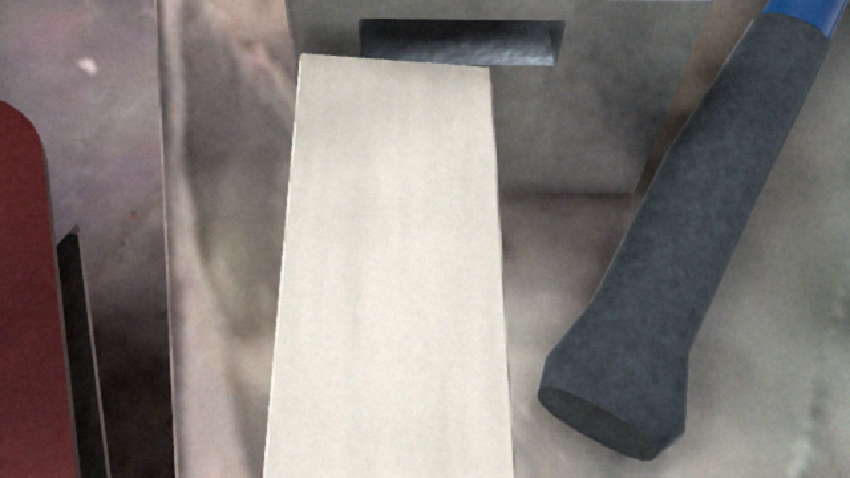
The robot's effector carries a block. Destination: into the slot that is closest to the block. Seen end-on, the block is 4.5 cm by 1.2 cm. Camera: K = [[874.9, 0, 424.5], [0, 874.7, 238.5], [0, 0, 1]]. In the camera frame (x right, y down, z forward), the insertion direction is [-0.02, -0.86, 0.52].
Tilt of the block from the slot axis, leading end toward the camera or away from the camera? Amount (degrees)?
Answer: 0 degrees

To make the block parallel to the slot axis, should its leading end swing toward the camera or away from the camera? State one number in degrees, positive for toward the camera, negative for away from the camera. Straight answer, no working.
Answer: 0
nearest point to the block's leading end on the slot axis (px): (461, 59)
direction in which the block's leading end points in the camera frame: [-0.01, -0.86, 0.52]
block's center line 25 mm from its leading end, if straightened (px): (394, 160)
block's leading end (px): (394, 76)

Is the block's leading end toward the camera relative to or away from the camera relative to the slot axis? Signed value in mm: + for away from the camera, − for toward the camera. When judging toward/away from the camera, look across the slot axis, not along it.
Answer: +5.1

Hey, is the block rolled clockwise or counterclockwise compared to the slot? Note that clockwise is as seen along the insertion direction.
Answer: clockwise

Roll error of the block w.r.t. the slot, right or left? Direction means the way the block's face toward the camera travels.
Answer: right
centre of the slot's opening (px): (460, 42)
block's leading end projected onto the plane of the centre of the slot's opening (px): (394, 59)
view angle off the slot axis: 46 degrees
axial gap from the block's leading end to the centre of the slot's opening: 5.4 mm
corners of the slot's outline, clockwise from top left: (358, 18), (566, 20), (556, 65), (360, 64)

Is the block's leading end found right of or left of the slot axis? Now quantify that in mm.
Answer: 16.0 mm left

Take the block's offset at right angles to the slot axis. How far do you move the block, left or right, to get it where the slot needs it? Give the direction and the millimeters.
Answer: 16.0 mm right
